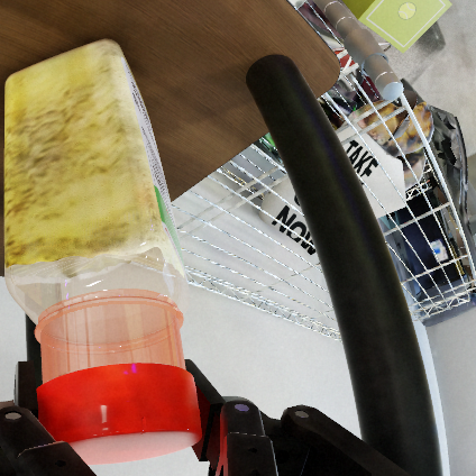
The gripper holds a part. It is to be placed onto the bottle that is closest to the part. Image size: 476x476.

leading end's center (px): (113, 393)
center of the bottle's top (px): (109, 332)
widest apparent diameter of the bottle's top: 149 px
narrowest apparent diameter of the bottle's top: 53 px
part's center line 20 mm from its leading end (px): (119, 451)
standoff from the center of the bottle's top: 21 mm
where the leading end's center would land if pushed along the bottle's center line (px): (107, 334)

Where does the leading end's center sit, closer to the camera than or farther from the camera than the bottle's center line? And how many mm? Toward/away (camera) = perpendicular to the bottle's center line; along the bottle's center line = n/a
farther, 2 mm

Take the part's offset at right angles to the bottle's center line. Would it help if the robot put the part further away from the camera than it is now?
No

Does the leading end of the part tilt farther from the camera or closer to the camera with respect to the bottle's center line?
farther

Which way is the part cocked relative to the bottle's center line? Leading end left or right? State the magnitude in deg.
left, 1 deg
